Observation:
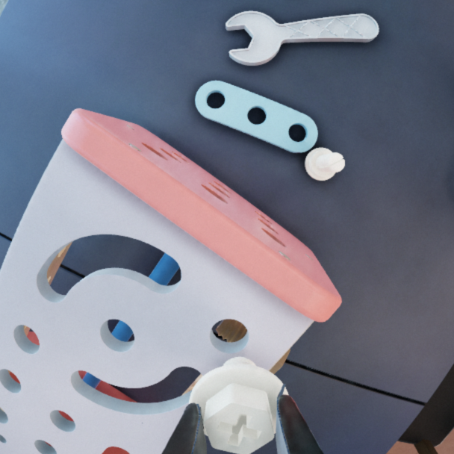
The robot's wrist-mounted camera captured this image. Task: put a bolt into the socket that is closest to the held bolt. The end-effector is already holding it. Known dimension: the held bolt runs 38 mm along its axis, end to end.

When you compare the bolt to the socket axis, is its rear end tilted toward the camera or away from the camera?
Toward

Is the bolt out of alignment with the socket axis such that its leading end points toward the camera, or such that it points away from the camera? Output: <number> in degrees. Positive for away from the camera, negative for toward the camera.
3

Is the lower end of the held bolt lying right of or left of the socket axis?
Right

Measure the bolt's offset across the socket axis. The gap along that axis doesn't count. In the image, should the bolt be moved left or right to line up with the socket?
Left

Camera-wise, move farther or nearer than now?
Nearer

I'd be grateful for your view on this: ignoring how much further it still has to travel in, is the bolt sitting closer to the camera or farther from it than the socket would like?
farther
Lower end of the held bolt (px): [238, 369]
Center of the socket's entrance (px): [229, 336]
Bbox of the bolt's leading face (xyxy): [222, 355, 254, 383]
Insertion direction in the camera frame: [0.04, -0.22, 0.97]
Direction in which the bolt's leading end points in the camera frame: [0.02, -0.17, 0.99]
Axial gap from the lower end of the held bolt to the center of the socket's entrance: 5.6 mm
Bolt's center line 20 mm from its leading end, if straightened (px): [237, 400]
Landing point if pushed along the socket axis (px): [238, 362]
